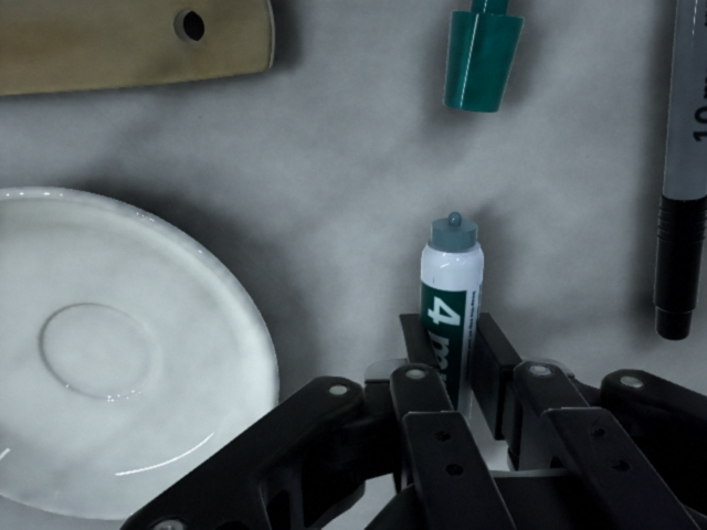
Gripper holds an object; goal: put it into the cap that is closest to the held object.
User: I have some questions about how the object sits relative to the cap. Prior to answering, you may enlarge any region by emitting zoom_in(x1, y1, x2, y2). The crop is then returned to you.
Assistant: zoom_in(260, 40, 640, 420)
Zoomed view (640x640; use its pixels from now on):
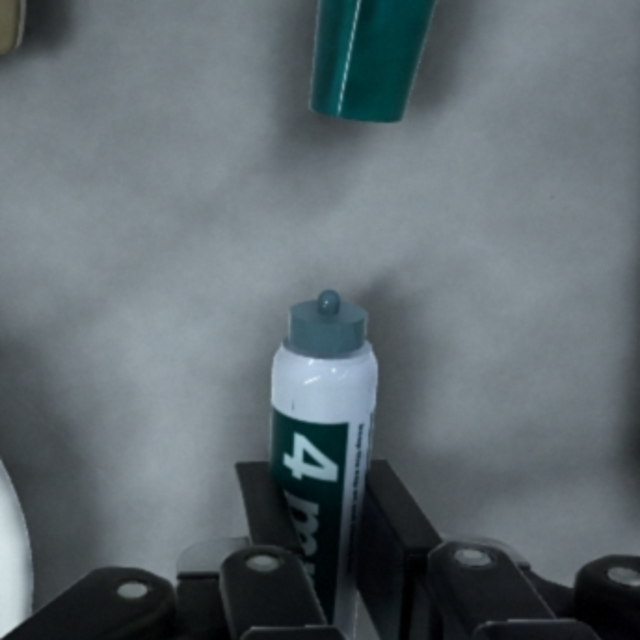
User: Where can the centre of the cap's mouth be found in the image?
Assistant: (355, 113)
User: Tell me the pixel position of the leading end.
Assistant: (329, 289)
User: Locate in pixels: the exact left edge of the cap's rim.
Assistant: (313, 108)
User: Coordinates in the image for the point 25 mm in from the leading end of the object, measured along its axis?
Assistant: (320, 428)
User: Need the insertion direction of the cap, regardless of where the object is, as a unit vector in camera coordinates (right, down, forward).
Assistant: [0.10, -0.90, -0.42]
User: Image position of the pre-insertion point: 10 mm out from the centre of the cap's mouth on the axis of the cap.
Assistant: (344, 177)
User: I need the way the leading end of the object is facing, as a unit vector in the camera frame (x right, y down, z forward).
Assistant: [-0.01, -0.92, -0.39]
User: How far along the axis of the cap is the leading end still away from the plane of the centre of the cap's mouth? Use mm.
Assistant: 27 mm
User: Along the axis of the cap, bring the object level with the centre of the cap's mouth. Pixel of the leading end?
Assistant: (361, 120)
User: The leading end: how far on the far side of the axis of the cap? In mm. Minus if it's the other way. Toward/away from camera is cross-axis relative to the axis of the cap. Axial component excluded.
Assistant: -7
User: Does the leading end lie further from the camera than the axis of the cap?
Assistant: no
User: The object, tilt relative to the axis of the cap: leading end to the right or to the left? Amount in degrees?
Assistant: left, 6.5°
